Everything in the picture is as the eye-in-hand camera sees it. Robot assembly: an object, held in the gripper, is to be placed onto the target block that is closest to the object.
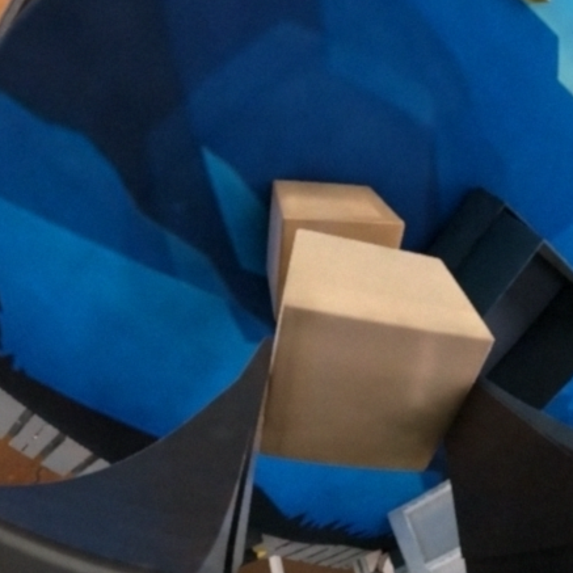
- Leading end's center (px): [353, 308]
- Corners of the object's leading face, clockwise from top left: [297, 227], [440, 258], [397, 373], [272, 353]
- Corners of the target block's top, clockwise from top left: [282, 216], [405, 223], [382, 320], [274, 323]
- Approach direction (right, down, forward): [-0.26, -0.49, 0.83]
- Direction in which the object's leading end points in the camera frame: [-0.08, -0.40, 0.91]
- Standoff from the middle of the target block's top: 3.50 cm
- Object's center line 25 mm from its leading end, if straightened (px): [370, 346]
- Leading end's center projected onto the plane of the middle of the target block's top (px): [334, 268]

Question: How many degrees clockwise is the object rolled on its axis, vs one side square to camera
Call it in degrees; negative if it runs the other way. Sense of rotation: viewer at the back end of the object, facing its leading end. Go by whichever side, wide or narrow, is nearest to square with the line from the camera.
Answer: 22

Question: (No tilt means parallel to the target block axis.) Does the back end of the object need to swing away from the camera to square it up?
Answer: Yes

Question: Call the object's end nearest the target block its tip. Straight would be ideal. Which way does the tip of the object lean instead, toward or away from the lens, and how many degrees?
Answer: Away from the lens, 10°

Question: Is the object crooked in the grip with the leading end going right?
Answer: Yes

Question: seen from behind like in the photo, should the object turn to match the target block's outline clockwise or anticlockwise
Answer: anticlockwise

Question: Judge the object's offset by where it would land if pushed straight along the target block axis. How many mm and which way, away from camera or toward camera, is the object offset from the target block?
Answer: 4.1 mm toward the camera.

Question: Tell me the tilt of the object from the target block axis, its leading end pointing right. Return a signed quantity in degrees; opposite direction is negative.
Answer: 8
